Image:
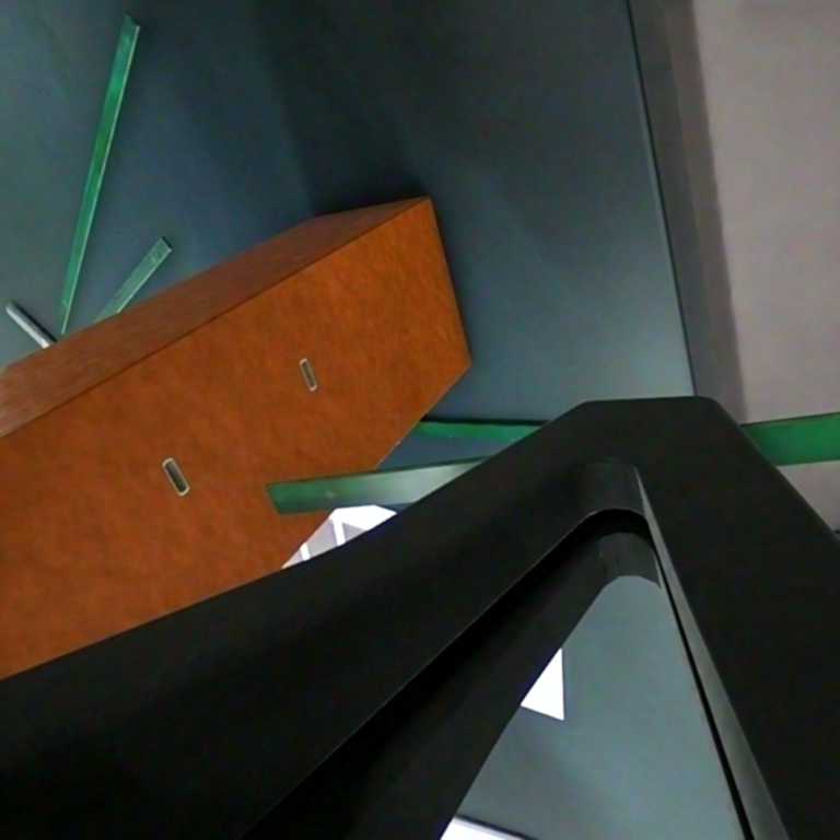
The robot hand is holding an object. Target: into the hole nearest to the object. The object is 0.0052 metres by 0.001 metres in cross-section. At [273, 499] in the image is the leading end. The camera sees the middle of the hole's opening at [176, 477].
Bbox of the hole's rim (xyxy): [163, 459, 188, 494]
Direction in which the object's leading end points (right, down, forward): [-0.90, 0.14, 0.40]

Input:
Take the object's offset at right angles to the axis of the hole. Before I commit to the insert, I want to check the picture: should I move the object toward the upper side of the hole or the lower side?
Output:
Move it toward the upper side in the picture.

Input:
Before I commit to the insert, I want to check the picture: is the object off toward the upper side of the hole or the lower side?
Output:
It's off toward the lower side in the picture.
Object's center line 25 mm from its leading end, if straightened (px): [425, 528]

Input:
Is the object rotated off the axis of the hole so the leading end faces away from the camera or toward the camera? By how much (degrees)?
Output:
7° toward

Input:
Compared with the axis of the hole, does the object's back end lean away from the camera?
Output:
Yes
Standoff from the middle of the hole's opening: 0.023 m

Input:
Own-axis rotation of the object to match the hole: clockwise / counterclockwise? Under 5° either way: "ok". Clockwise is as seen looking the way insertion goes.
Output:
ok

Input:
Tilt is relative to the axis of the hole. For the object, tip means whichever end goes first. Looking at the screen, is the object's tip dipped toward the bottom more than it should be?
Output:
Yes

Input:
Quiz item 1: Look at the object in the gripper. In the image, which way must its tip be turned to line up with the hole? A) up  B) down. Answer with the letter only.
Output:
A
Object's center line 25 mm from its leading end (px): [441, 480]
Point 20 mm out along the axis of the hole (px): [261, 492]
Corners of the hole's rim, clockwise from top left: [163, 465], [171, 459], [188, 488], [180, 494]
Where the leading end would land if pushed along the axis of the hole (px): [175, 481]
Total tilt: 15°
